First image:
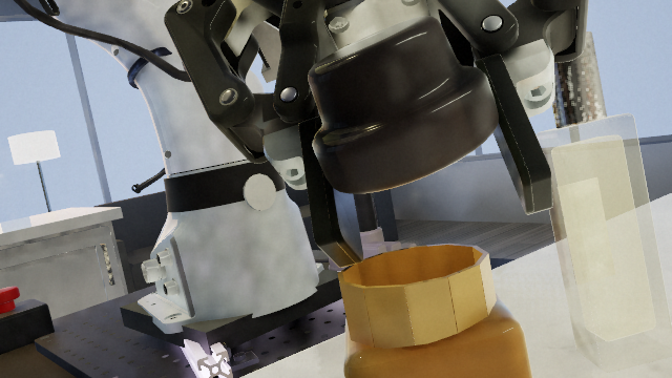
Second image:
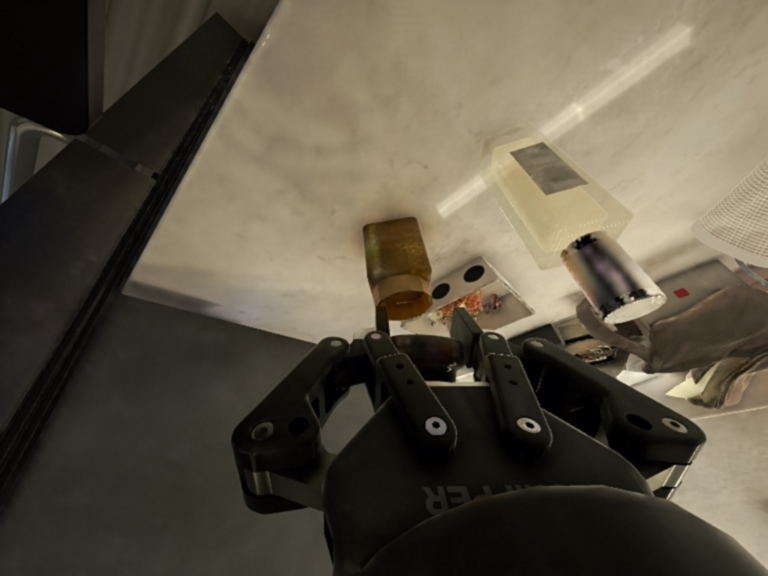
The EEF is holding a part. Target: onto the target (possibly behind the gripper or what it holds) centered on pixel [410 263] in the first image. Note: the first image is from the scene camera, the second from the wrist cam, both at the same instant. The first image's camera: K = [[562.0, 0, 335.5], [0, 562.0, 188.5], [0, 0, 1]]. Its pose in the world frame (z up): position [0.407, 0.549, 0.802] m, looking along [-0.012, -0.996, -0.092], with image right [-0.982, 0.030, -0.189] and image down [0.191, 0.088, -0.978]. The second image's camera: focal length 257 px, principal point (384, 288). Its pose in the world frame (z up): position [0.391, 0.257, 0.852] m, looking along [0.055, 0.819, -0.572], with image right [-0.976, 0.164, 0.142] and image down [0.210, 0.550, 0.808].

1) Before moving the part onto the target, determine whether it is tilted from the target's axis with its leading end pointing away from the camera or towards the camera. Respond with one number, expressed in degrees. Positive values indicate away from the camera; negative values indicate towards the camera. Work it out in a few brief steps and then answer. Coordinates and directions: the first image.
If it were straight, the part would be seen about 87° from end-on
It's seen about 73° from end-on
Its rear end leans 87 - 73 = 14° towards the camera, so its leading end points away from the camera
Answer: 14

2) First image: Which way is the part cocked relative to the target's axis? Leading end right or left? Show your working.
Leading end at (414, 154)
30 mm back along its center line: (369, 46)
If it were straight, that would be at (393, 38)
The difference has a component of 25.0 px left
At about 4.04 px/mm, that's 25.0 / 4.04 = 6.2 mm
Its rear end leans asin(6.2 / 30) = 12° that way, so its leading end points right
Answer: right

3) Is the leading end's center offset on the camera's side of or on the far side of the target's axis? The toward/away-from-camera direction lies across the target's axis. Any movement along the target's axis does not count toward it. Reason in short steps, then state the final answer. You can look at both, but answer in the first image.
The first image: leading end at (414, 154), target at (410, 263)
The second image: leading end at (422, 340), target at (404, 307)
Let g be the gap along the axis, d the offset away from the first image's camera, and s the offset to the right in the first image
s ≈ 5.8 mm
In the first image it looks 27.4 mm out along the axis: 0.97 g + 0.24 d = 27.4
In the second image it looks 21.7 mm out along the axis: 0.87 g - 0.49 d + 0.07 s = 21.7
Solving: g = 27.1 mm, d = 4.7 mm
Answer: far side
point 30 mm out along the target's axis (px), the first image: (389, 148)
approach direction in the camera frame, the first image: [0.19, 0.98, 0.09]
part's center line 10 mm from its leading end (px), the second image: (422, 357)
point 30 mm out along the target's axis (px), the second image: (413, 349)
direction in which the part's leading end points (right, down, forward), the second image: [0.06, -0.93, 0.36]
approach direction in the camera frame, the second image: [-0.14, -0.81, 0.57]
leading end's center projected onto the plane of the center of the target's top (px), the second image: (413, 302)
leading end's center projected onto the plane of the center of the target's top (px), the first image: (432, 255)

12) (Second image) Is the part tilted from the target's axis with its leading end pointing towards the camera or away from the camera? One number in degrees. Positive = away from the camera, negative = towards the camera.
-12

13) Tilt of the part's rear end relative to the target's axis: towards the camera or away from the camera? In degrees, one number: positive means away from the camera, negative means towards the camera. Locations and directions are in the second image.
12

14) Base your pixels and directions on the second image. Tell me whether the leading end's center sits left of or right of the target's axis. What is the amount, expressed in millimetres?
6.5 mm right

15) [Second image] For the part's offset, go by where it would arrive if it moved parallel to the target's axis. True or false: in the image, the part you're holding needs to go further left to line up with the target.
True
